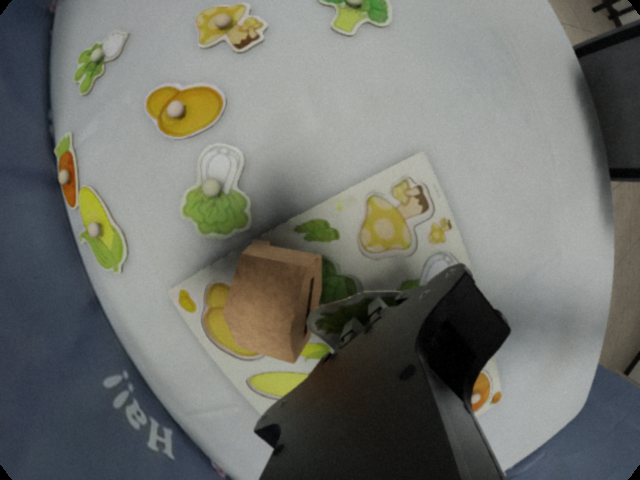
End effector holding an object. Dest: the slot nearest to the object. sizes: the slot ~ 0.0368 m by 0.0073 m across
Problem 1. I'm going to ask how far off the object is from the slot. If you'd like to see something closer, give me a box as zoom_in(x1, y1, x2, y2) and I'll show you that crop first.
zoom_in(240, 250, 380, 390)
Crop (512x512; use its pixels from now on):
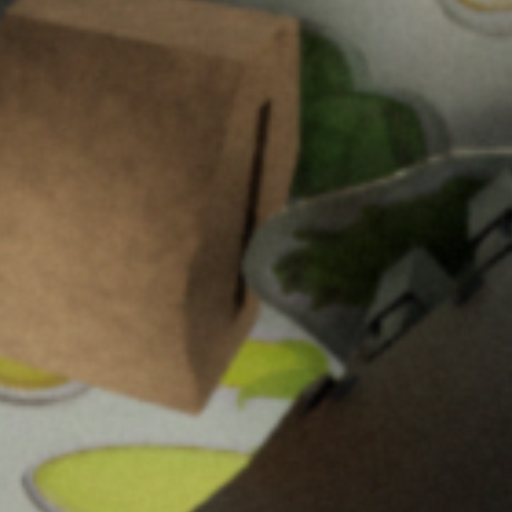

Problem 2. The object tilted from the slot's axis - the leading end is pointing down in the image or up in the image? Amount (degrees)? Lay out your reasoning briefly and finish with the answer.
Leading end at (245, 254)
20 mm back along its center line: (374, 280)
If it were straight, that would be at (373, 282)
The difference has a component of 2.8 px up in the image
At about 6.59 px/mm, that's 2.8 / 6.59 = 0.4 mm
Its rear end leans asin(0.4 / 20) = 1° that way, so its leading end points down in the image
Final answer: down, 1 degree

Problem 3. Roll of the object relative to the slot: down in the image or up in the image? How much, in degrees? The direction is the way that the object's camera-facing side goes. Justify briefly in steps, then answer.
Across its leading end, its midline runs from (241, 283) to (249, 225)
Matched to the slot, that would run from (242, 281) to (248, 226)
So it's rolled about 7° up in the image
Final answer: up, 7 degrees

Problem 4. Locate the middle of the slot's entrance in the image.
(251, 213)

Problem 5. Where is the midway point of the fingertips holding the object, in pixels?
(482, 263)

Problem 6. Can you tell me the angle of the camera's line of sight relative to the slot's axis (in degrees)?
78 degrees

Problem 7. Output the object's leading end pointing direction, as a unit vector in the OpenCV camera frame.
[-0.97, -0.14, 0.21]

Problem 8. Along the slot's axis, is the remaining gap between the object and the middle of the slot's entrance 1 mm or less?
yes

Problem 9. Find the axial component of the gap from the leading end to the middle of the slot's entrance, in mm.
0.8 mm

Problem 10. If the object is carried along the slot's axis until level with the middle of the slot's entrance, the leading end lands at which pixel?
(240, 253)

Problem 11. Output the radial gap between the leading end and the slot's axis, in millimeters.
6.5 mm
